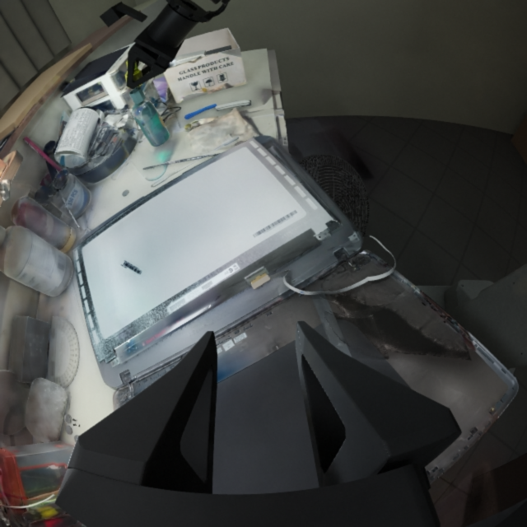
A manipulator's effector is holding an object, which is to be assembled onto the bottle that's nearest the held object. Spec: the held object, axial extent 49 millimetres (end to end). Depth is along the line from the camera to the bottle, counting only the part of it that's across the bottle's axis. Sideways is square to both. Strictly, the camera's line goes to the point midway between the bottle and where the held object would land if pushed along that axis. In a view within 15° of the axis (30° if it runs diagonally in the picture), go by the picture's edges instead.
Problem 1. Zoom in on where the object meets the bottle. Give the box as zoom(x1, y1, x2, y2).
zoom(80, 40, 180, 140)
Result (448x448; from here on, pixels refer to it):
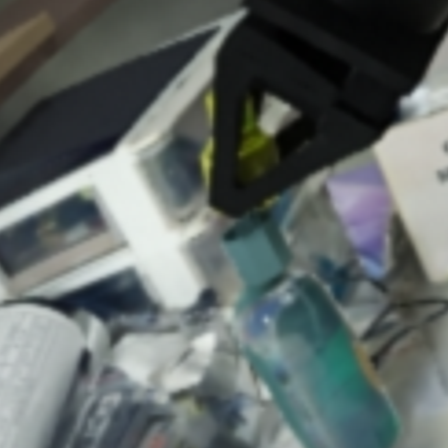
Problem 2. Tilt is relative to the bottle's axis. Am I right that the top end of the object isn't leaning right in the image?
No
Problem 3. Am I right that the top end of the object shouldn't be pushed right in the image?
Yes
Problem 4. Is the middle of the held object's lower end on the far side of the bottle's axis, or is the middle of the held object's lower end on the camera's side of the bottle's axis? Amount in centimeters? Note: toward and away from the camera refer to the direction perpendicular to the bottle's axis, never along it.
Unclear from this view: probably between 1.2 cm to the camera's side and 0.8 cm to the far side. I'd look again from closer, or from another side.
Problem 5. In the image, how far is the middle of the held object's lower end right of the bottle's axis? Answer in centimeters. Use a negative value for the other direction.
+0.6
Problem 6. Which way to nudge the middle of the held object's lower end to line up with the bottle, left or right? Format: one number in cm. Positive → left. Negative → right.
+0.6
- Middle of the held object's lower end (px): [247, 199]
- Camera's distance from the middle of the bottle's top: 50.1 cm
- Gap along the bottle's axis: 1.0 cm
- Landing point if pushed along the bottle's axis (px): [258, 219]
